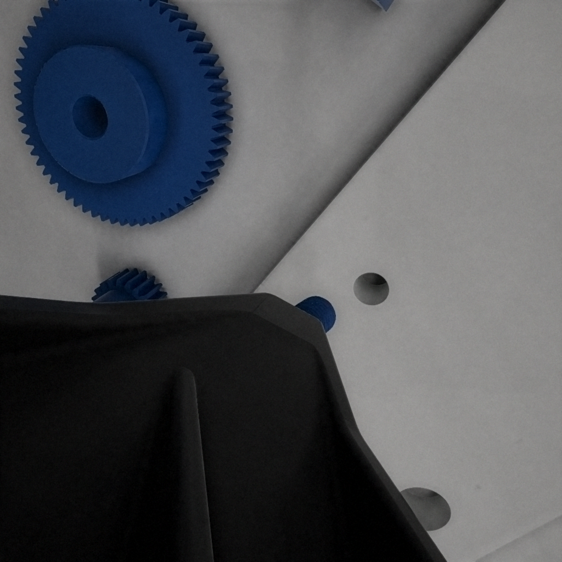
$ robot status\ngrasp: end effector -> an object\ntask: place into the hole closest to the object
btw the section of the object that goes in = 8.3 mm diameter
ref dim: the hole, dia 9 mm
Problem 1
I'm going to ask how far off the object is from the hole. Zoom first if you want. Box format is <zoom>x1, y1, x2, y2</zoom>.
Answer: <zoom>240, 170, 420, 350</zoom>
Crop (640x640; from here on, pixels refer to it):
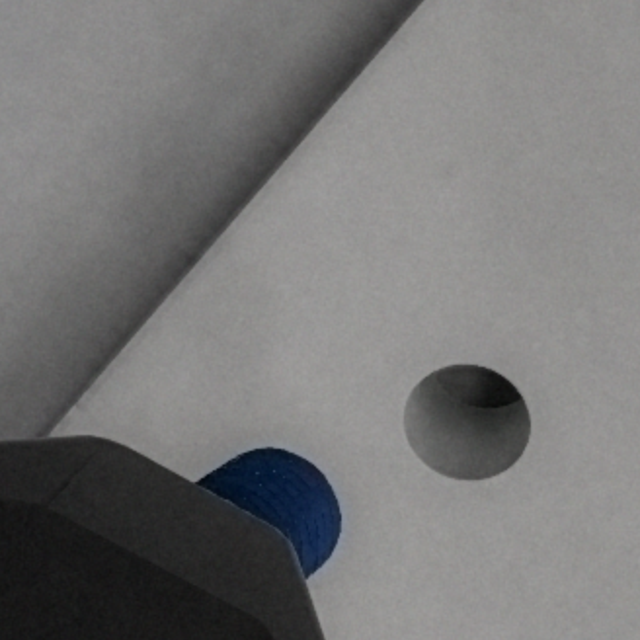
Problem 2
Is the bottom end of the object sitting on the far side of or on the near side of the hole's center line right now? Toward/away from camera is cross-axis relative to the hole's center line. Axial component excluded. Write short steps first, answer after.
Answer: Leading end at (276,512), hole at (466,423)
Gap along the axis ≈ 26.9 mm
Pushed straight in, it lands at (354,356)
Its miss has a component of 22.6 px to the near side
Scale that way ≈ 12.61 px/mm
Offset = 22.6 / 12.61 = 1.8 mm
Final answer: near side
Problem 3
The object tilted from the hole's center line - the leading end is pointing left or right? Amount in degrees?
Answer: 12 degrees right
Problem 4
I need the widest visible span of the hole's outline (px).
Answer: 125
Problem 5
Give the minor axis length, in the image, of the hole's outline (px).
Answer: 113
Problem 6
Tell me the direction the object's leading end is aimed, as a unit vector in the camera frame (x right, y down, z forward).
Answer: [0.44, -0.22, 0.87]
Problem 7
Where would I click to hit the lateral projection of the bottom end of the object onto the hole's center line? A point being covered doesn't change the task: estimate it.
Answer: (413,596)
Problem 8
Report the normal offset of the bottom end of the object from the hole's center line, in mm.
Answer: 9.5
